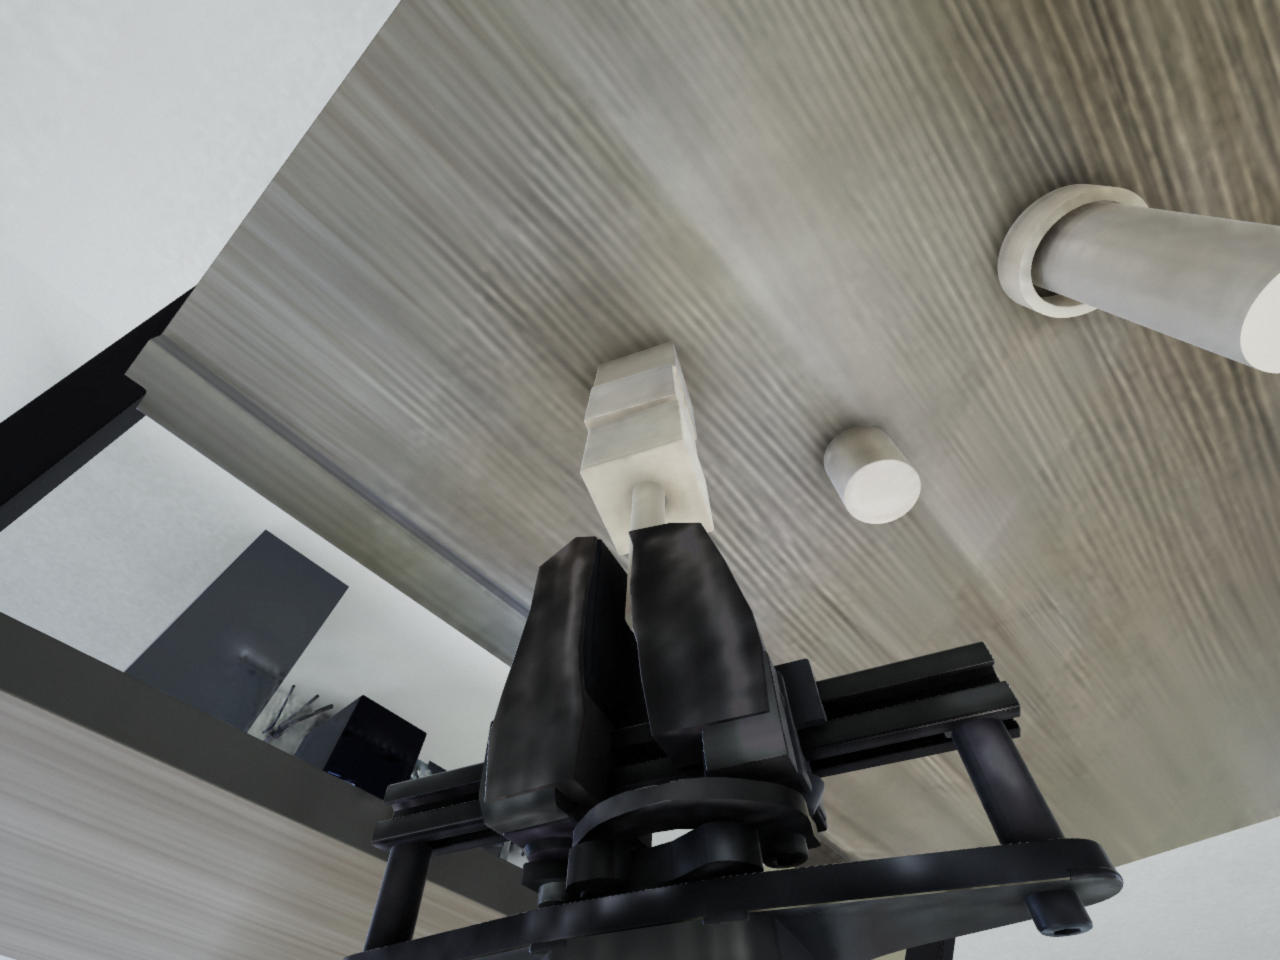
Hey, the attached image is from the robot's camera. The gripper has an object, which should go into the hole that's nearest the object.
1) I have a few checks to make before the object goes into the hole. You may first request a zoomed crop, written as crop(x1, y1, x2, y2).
crop(590, 450, 690, 550)
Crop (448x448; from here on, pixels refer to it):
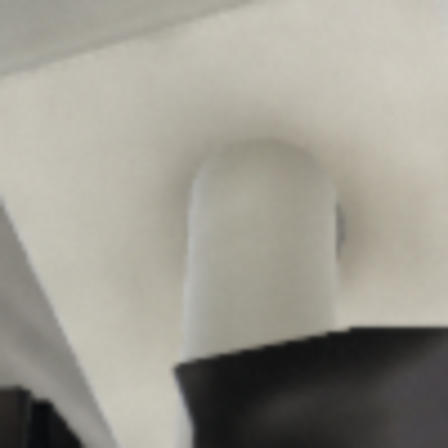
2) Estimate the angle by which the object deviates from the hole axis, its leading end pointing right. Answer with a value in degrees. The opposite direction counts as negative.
+1
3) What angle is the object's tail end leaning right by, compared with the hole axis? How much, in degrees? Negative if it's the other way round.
-1
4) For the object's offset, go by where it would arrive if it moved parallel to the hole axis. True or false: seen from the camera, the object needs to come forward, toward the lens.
False
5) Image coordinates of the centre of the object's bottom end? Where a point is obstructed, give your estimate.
(263, 194)
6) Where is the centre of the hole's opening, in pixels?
(265, 228)
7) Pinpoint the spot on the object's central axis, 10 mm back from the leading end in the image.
(261, 291)
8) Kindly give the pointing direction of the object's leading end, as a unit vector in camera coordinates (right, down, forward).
[0.02, -0.53, 0.85]
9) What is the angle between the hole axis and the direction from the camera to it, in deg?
33
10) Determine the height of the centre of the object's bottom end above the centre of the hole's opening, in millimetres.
0.7
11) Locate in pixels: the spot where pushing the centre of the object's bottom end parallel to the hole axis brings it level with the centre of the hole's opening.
(263, 188)
